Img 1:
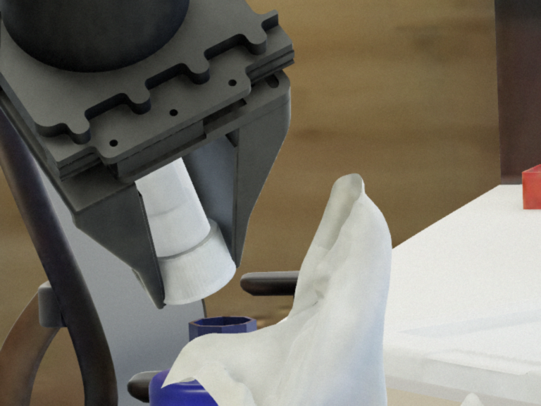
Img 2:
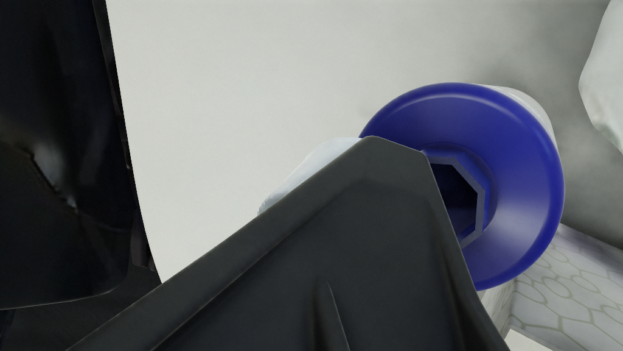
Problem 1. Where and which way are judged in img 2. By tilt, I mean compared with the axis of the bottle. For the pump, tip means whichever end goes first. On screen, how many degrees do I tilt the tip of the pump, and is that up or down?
24°, down

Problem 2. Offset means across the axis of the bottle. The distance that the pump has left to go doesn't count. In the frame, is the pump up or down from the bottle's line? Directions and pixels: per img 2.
It's up from the line in the frame.

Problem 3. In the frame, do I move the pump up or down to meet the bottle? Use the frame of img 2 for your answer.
down

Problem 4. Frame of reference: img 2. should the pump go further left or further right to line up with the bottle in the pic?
further right

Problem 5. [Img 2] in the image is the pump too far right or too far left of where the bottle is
too far left

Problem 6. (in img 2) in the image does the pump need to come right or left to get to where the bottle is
right

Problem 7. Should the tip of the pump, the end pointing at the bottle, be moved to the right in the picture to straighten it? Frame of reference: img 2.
No

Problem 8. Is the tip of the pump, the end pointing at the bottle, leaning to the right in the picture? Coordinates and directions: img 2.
Yes
